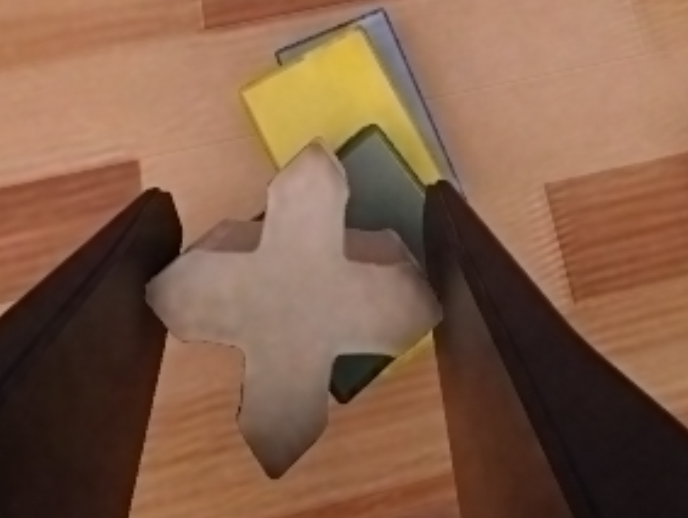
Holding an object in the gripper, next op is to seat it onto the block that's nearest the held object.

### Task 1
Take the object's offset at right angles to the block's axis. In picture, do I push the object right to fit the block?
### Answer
Yes
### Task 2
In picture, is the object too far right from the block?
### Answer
No
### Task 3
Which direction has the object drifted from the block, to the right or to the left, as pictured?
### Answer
It has drifted to the left.
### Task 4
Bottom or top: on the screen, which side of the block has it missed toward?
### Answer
top
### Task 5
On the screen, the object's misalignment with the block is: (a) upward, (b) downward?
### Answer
(a) upward
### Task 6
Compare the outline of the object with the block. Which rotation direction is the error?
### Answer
Counterclockwise
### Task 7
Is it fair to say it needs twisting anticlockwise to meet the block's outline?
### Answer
No
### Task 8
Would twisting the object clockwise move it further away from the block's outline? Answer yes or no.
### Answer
No
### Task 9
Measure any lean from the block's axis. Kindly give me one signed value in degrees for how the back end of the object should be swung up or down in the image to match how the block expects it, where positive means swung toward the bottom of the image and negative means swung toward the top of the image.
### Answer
-1.5°
